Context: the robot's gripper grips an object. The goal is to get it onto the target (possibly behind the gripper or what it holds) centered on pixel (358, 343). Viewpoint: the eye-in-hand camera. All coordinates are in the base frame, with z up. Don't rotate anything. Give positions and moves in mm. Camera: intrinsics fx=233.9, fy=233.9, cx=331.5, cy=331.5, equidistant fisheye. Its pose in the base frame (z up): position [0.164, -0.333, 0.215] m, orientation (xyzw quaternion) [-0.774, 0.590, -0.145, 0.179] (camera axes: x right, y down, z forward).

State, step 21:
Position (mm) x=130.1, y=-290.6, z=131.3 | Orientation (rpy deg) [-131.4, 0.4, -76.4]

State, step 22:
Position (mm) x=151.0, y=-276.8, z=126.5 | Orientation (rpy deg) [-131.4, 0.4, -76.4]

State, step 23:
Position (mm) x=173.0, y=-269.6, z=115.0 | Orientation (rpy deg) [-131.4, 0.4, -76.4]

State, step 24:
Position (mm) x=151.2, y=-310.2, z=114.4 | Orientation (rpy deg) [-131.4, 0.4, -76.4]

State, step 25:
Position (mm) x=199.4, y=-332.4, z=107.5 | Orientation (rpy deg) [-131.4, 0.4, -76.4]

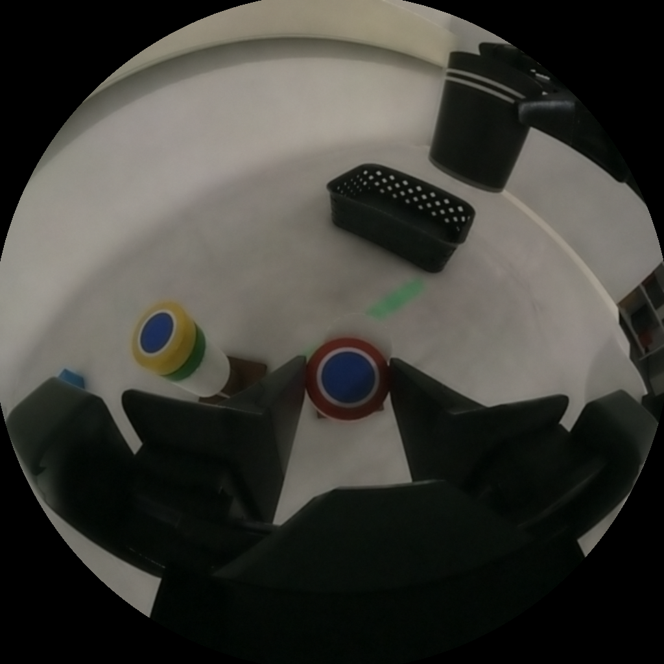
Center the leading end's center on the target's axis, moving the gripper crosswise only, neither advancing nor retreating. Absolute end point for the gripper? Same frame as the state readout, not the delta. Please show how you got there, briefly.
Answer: Now at x=199.4, y=-332.4, z=107.5
Move by x=24.5, y=-1.4, z=0.0
x: 199.4 + 24.5 = 223.9
y: -332.4 - 1.4 = -333.8
z: 107.5 + 0.0 = 107.5
Answer: x=223.9, y=-333.8, z=107.5
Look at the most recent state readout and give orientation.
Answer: [-131.4, 0.4, -76.4]
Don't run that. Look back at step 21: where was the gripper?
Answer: x=130.1, y=-290.6, z=131.3
